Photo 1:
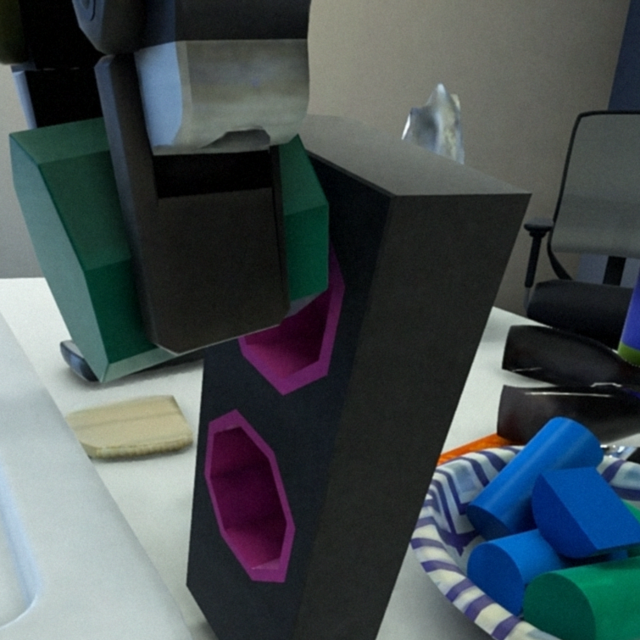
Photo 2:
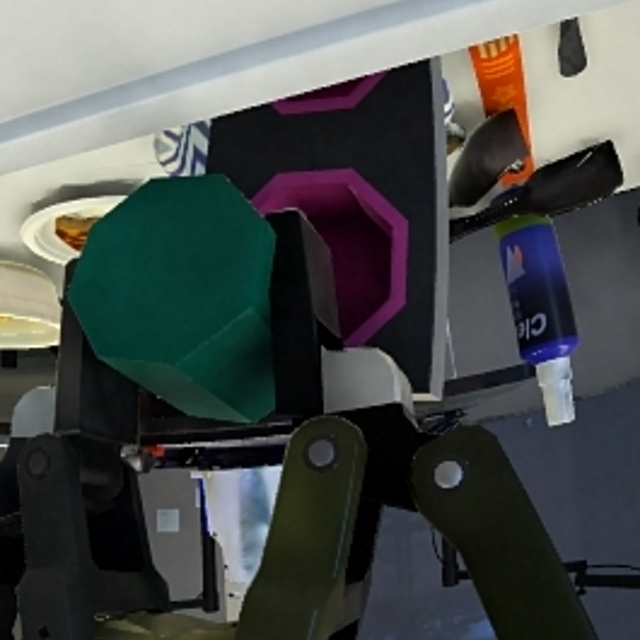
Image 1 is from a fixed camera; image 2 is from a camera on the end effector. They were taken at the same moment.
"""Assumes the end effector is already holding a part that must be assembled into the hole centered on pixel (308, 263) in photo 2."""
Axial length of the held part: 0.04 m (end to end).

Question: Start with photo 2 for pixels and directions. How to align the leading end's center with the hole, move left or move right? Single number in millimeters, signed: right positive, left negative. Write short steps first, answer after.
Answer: Leading end at [239, 341], hole at [308, 263]
Gap along the axis ≈ 10.3 mm
Pushed straight in, it lands at [255, 347]
Its miss has a component of 59.1 px left
Scale that way ≈ 4.0 px/mm
Offset = 59.1 / 4.0 = 14.8 mm
So: +14.8
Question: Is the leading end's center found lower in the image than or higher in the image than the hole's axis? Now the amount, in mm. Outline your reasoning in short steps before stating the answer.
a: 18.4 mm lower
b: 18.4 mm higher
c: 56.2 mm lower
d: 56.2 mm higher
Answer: Leading end at [239, 341], hole at [308, 263]
Gap along the axis ≈ 10.3 mm
Pushed straight in, it lands at [255, 347]
Its miss has a component of 74.2 px down in the image
Scale that way ≈ 4.04 px/mm
Offset = 74.2 / 4.04 = 18.4 mm
So: a
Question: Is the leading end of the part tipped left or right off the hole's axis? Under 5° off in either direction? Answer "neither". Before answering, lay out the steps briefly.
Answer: Leading end at [239, 341]
30 mm back along its center line: [184, 285]
If it were straight, that would be at [178, 317]
The difference has a component of 4.9 px right
At about 4.86 px/mm, that's 4.9 / 4.86 = 1.0 mm
Its rear end leans asin(1.0 / 30) = 2° that way, so its leading end points left
So: neither
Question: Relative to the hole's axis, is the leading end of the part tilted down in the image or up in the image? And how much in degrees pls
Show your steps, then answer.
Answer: Leading end at [239, 341]
30 mm back along its center line: [184, 285]
If it were straight, that would be at [178, 317]
The difference has a component of 32.0 px up in the image
At about 5.17 px/mm, that's 32.0 / 5.17 = 6.2 mm
Its rear end leans asin(6.2 / 30) = 12° that way, so its leading end points down in the image
So: 12° down
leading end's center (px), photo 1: [272, 209]
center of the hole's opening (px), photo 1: [274, 283]
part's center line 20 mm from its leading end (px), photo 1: [173, 236]
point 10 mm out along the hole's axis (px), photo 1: [235, 287]
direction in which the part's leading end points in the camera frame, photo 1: [0.83, -0.37, 0.43]
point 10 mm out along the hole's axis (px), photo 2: [295, 252]
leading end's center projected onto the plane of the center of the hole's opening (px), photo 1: [317, 208]
